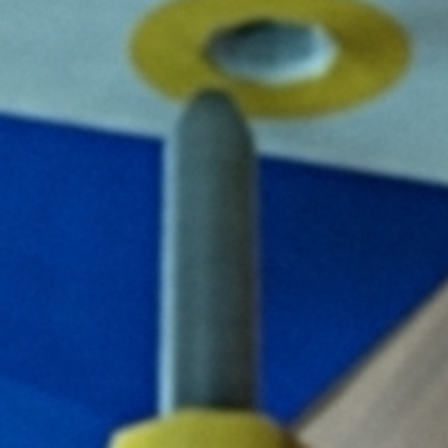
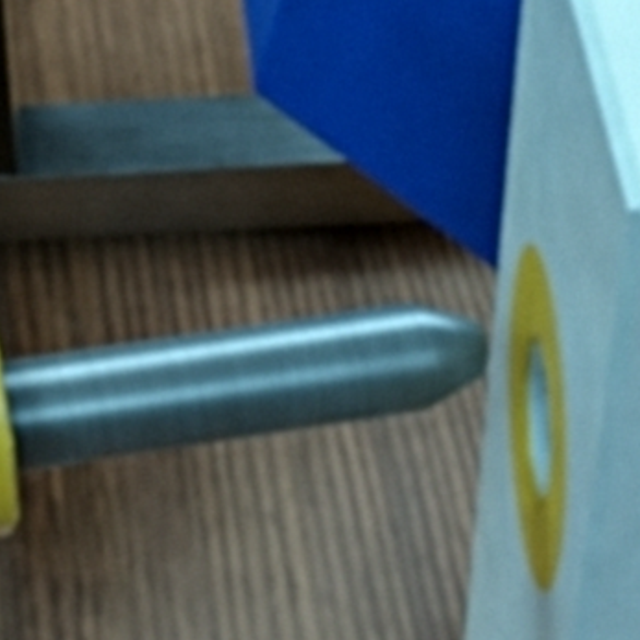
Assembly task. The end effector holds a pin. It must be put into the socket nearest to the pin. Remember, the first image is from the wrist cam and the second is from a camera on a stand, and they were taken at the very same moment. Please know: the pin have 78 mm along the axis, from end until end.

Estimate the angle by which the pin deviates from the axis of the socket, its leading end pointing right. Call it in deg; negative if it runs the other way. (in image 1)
-1
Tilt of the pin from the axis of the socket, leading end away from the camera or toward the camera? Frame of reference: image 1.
away
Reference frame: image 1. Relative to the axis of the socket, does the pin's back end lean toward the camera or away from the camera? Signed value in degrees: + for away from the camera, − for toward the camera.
-9
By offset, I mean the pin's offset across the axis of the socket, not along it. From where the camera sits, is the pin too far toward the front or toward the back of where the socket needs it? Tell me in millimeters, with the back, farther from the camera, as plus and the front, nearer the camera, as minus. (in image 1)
+2 mm
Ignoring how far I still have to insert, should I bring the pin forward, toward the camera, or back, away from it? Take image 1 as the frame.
I should bring it forward.
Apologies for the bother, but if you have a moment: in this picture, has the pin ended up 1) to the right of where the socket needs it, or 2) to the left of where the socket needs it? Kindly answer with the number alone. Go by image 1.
2
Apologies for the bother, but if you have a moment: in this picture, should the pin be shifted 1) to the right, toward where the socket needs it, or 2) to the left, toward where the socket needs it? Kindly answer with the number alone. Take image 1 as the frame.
1
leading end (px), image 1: (211, 99)
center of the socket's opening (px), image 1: (269, 54)
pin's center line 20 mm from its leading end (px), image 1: (211, 286)
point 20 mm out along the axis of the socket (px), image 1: (266, 256)
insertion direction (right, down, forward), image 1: [0.03, -0.85, 0.53]
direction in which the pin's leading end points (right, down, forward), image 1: [0.01, -0.75, 0.66]
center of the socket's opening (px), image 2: (535, 418)
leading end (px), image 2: (482, 348)
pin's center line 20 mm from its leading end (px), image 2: (218, 386)
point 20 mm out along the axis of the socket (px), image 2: (266, 432)
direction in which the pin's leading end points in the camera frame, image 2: [0.98, -0.15, 0.13]
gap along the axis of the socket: 4 mm
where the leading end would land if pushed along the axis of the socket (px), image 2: (534, 345)
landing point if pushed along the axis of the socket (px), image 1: (213, 62)
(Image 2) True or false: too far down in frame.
False
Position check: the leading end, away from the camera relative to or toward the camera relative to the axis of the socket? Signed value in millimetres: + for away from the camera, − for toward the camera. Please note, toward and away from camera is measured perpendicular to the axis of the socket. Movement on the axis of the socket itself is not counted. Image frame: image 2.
-1
